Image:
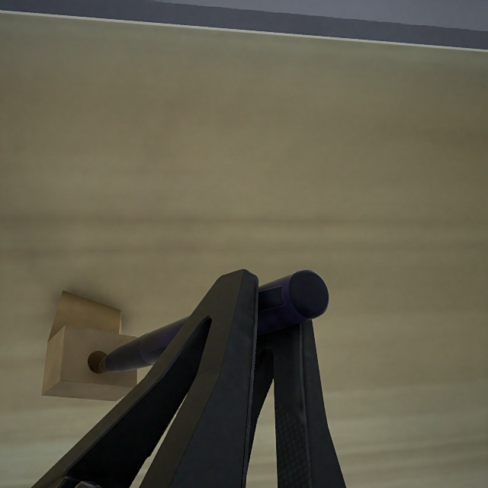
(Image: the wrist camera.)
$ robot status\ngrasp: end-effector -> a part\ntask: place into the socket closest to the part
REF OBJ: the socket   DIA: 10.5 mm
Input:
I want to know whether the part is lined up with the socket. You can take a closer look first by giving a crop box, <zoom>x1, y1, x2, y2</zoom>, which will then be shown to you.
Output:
<zoom>60, 310, 160, 410</zoom>
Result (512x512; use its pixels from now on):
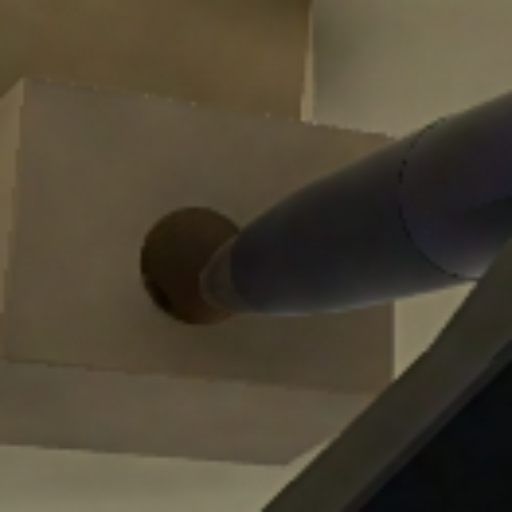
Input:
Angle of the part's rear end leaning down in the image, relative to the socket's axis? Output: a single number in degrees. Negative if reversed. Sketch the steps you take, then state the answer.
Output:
Leading end at (220, 284)
30 mm back along its center line: (372, 230)
If it were straight, that would be at (379, 165)
The difference has a component of 63.1 px down in the image
At about 11.98 px/mm, that's 63.1 / 11.98 = 5.3 mm
Its rear end leans asin(5.3 / 30) = 10° that way, so its leading end points up in the image
=> 10
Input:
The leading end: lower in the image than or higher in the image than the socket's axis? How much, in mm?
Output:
lower, 1.3 mm
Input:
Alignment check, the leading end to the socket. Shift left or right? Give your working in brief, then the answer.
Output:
Leading end at (220, 284), socket at (198, 265)
Gap along the axis ≈ 0.4 mm
Pushed straight in, it lands at (218, 285)
Its miss has a component of 22.8 px right
Scale that way ≈ 11.17 px/mm
Offset = 22.8 / 11.17 = 2.0 mm
=> left
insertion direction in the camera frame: [-0.60, 0.47, 0.64]
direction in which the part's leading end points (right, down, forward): [-0.60, 0.32, 0.73]
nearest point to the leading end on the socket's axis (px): (200, 264)
